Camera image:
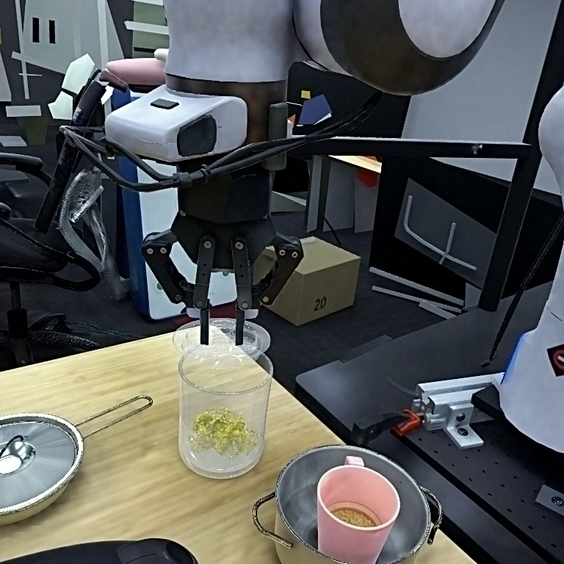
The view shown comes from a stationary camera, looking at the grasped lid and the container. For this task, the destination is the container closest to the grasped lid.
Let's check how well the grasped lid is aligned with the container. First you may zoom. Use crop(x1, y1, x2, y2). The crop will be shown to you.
crop(130, 260, 300, 430)
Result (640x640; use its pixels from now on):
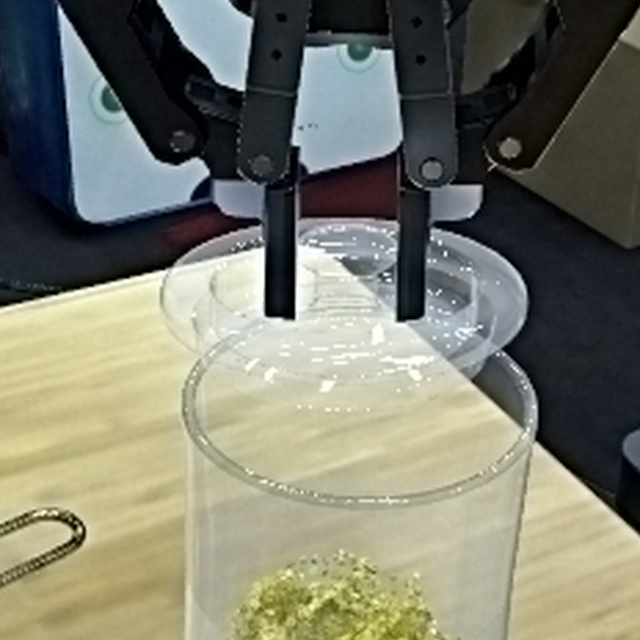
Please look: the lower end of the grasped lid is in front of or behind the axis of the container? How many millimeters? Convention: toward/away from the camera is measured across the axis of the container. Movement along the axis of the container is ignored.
9 mm behind
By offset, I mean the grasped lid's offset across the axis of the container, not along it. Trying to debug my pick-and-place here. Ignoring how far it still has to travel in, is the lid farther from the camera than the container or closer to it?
Farther
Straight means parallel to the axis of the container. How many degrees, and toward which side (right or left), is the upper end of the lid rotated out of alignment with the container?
2° to the left
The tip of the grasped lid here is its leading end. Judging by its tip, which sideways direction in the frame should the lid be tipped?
Left
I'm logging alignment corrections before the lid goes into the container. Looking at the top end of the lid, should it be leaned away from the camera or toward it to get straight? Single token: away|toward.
toward
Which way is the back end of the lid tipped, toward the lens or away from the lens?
Away from the lens
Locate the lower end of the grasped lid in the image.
(344, 348)
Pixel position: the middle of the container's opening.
(362, 396)
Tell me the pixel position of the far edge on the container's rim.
(366, 310)
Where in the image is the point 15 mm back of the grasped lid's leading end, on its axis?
(345, 292)
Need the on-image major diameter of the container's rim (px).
333
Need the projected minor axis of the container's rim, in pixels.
184
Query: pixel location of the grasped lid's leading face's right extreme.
(488, 351)
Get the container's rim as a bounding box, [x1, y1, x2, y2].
[193, 310, 526, 495]
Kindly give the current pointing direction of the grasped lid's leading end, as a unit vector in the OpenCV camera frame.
[-0.06, 0.96, 0.28]
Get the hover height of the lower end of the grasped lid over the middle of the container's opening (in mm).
8
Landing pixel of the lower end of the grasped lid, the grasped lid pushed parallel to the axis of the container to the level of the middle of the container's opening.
(342, 375)
